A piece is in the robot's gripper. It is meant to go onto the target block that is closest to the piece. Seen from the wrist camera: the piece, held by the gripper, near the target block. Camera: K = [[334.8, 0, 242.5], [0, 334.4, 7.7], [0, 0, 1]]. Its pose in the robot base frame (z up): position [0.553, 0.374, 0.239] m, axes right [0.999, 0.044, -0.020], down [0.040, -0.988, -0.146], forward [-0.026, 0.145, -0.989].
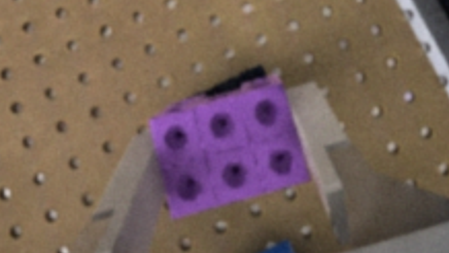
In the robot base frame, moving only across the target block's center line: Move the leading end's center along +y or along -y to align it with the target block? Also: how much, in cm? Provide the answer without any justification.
+y, 0.3 cm
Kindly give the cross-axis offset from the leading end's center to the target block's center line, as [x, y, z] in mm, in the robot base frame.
[-1.5, 2.8, 0.0]
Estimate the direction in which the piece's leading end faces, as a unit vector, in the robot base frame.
[0.01, 0.04, -1.00]
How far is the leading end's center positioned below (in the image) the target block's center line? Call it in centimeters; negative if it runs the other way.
0.3
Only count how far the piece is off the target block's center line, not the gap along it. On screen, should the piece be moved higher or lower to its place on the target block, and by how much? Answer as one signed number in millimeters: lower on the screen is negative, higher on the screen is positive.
+3 mm
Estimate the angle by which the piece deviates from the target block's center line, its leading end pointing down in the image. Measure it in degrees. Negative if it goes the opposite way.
-3
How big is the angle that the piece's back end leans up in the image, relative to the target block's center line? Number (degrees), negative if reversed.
-3
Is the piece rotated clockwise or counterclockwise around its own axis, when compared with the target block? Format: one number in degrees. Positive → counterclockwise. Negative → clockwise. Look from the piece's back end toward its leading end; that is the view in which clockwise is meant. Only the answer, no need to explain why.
-10
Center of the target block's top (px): (232, 116)
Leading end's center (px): (234, 126)
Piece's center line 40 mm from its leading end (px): (228, 150)
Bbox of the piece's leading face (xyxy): [171, 73, 298, 179]
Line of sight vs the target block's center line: 10°
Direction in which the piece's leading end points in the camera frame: [0.04, 0.10, 0.99]
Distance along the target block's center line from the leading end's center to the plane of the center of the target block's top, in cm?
Can't tell exactly when looking along the axis: roughly 0 to 2.1 cm. A look from the side would help.
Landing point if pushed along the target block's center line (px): (235, 121)
